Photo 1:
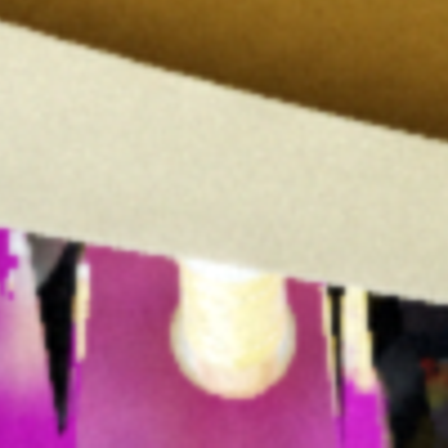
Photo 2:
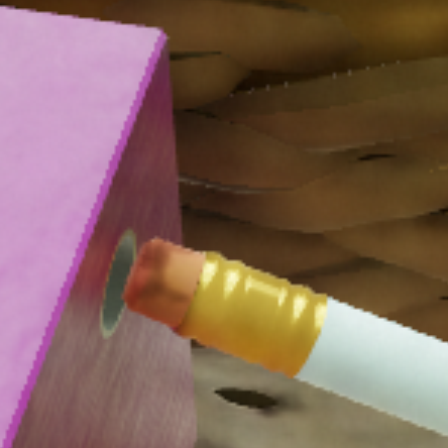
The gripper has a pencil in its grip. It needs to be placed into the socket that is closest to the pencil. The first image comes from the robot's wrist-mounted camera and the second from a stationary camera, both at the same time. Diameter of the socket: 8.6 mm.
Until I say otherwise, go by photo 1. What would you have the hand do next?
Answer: Swing the pencil's tail end 22° toward the bottom of the picture, pivoting on its leading end. Move the pencil 0.0031 m toward the top of the picture. Then push it straight in.
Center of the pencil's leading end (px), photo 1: [236, 367]
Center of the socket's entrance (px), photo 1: [233, 333]
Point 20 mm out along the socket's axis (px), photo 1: [234, 264]
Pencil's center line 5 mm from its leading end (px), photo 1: [235, 329]
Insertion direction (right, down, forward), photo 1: [0.03, 0.47, 0.88]
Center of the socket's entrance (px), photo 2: [118, 283]
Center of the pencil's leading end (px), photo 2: [134, 270]
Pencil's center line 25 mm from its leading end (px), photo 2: [404, 373]
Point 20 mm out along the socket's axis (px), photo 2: [347, 330]
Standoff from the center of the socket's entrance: 0.0017 m
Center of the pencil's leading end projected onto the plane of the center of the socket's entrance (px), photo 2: [115, 266]
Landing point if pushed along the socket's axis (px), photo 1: [236, 372]
